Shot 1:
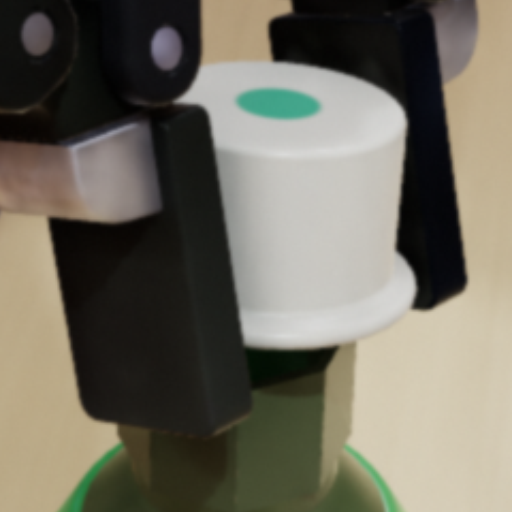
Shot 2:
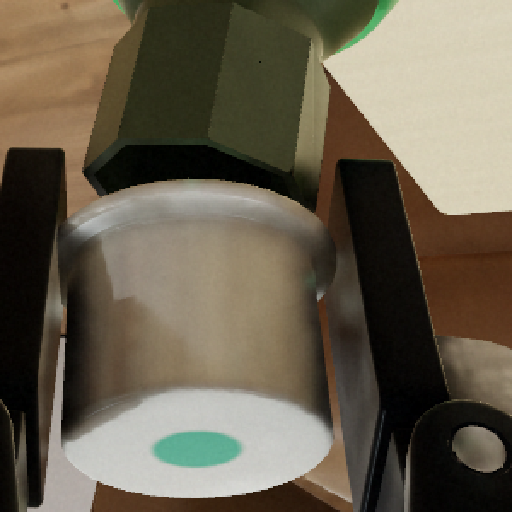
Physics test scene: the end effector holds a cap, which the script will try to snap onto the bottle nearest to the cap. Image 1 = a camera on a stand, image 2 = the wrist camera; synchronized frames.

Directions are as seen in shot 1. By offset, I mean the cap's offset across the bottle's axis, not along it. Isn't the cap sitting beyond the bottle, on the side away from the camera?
No
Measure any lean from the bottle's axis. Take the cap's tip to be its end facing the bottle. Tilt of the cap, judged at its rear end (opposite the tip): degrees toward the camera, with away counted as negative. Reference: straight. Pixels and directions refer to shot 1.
-14°
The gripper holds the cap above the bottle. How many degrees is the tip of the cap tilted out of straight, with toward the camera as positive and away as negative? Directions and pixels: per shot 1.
+14°
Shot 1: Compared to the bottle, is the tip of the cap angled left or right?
Left.
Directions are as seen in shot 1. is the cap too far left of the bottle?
no
